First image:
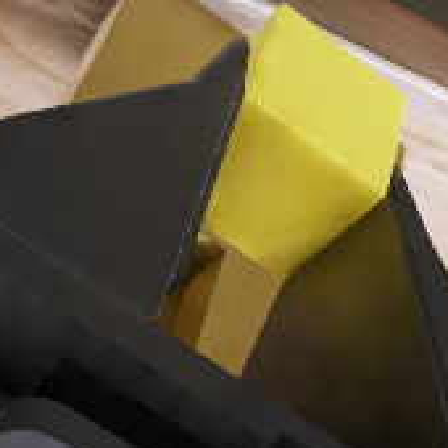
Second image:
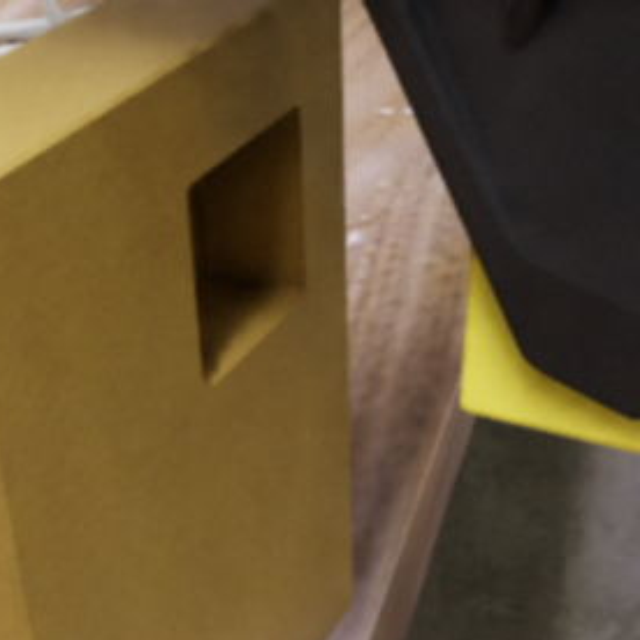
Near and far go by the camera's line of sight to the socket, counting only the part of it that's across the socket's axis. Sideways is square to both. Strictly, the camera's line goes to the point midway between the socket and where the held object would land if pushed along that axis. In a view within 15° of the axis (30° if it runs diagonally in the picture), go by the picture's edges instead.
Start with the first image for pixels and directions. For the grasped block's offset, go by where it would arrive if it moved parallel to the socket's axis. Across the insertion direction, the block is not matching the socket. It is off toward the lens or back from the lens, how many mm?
Toward the lens, 3.5 mm.
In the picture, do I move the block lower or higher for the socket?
Move it higher in the picture.
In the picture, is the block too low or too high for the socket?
It's too low in the picture.
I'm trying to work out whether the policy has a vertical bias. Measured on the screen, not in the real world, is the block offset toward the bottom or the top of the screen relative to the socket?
Bottom
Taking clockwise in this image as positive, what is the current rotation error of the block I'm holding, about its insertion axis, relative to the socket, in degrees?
+3.0°
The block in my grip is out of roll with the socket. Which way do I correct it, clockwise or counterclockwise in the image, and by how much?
Counterclockwise, by 3.0°.
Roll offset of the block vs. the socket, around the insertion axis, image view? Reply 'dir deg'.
cw 3.0
